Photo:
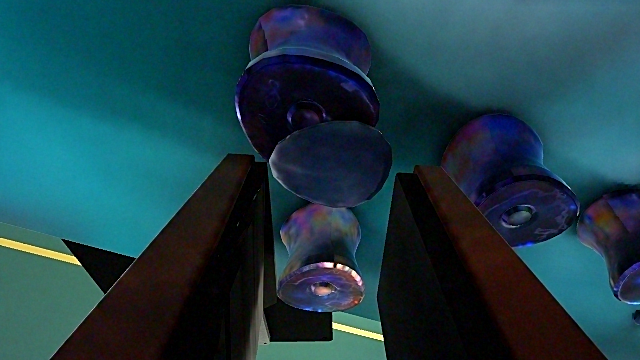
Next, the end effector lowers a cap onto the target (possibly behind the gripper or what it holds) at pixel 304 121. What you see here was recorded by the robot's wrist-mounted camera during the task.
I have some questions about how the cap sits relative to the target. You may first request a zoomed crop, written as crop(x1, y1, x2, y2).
crop(120, 10, 450, 340)
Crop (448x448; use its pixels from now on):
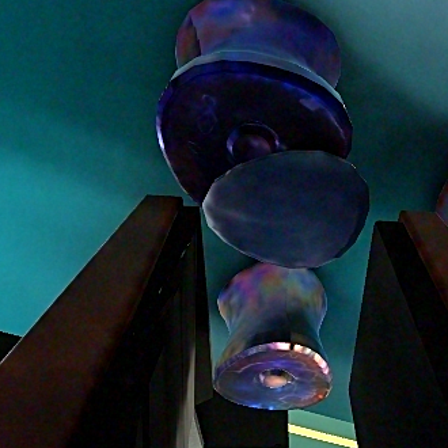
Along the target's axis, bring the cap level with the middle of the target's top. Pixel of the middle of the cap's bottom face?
(289, 192)
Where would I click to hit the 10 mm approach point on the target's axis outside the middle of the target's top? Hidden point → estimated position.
(247, 206)
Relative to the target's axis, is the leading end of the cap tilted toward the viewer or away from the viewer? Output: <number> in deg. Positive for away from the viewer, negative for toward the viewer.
-4
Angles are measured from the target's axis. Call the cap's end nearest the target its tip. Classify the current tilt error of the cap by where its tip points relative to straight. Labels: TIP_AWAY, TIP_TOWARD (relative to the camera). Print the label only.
TIP_TOWARD
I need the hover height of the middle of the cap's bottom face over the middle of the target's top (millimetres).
3.4 mm
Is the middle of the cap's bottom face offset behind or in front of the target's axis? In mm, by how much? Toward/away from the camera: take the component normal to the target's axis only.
Behind, 6.2 mm
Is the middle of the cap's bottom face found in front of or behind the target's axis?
Behind
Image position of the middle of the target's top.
(250, 151)
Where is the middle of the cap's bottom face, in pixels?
(289, 210)
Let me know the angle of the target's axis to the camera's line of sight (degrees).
35°
